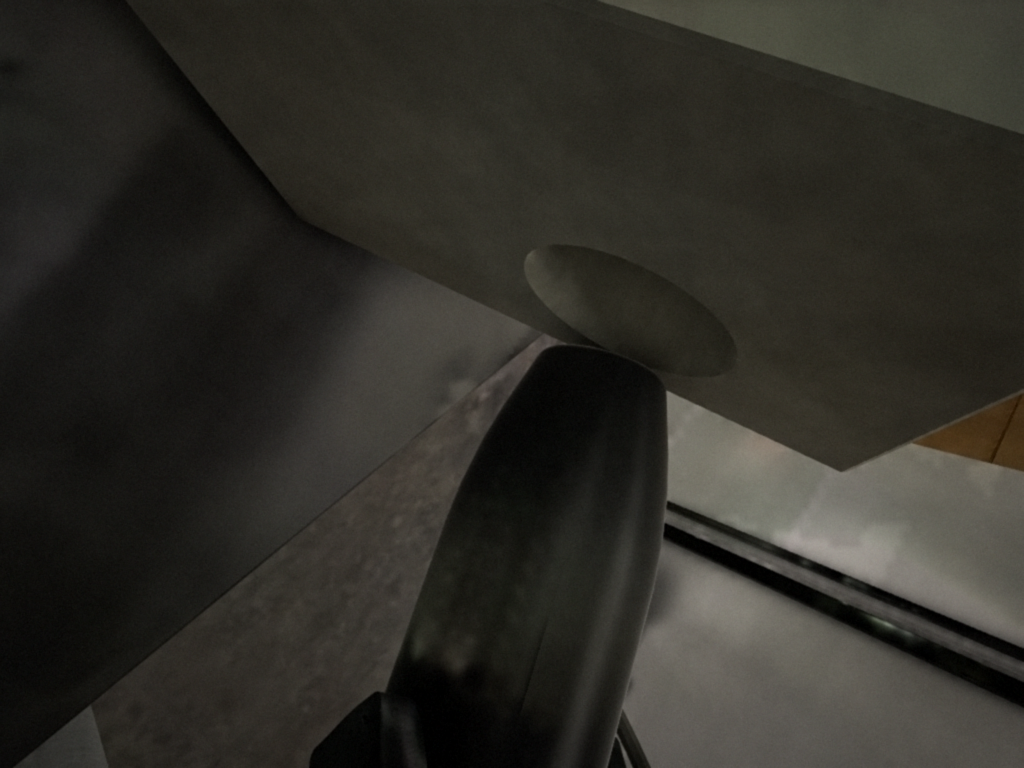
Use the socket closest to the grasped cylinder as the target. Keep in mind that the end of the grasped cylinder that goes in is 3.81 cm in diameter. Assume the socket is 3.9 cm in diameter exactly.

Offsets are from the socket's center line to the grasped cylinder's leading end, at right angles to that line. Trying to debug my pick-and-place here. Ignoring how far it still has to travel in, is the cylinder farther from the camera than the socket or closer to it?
Farther
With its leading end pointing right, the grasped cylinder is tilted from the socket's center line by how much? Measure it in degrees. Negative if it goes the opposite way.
-10.9
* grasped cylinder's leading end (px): [603, 367]
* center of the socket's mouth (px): [625, 316]
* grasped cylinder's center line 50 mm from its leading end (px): [525, 625]
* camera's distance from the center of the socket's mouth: 11.0 cm
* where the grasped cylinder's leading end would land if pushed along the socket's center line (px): [612, 349]
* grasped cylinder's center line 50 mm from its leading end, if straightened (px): [476, 603]
